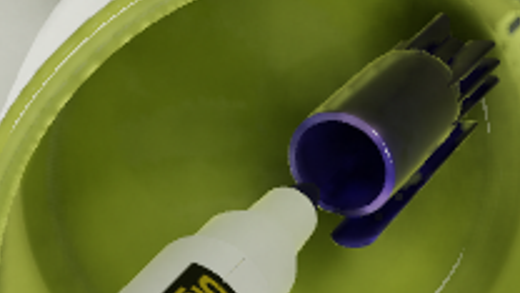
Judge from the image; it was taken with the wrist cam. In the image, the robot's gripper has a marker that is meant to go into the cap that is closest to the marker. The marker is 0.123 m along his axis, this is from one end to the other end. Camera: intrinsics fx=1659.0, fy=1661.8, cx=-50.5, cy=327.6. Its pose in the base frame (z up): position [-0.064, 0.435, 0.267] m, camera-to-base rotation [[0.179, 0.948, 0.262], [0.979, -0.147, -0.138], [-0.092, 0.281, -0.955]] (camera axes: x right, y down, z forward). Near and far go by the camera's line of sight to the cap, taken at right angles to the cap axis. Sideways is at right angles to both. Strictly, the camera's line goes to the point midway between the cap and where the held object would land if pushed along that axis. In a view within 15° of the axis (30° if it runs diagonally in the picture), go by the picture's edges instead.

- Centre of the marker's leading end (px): [313, 187]
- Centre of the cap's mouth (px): [339, 165]
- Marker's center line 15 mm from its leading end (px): [262, 242]
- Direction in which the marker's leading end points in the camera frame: [0.55, -0.48, 0.68]
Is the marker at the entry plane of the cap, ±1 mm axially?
No
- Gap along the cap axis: 18.0 mm
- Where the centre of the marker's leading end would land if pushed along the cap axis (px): [375, 129]
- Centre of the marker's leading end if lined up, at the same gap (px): [278, 224]
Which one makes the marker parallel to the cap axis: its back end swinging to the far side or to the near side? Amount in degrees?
2 degrees to the far side
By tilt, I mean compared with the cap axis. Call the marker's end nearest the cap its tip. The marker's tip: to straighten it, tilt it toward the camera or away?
Toward, by 2°.
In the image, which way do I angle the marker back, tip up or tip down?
Tip down
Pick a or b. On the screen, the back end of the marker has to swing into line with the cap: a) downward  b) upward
b
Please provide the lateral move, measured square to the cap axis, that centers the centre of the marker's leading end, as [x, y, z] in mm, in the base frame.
[5.0, -4.6, -4.3]
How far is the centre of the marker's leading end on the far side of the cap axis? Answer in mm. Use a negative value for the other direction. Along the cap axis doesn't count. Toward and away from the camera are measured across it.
-8.0
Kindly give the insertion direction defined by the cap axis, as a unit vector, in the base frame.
[-0.18, 0.56, -0.81]
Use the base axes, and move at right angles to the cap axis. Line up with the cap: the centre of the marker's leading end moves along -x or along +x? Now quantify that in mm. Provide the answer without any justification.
5.0 mm +x
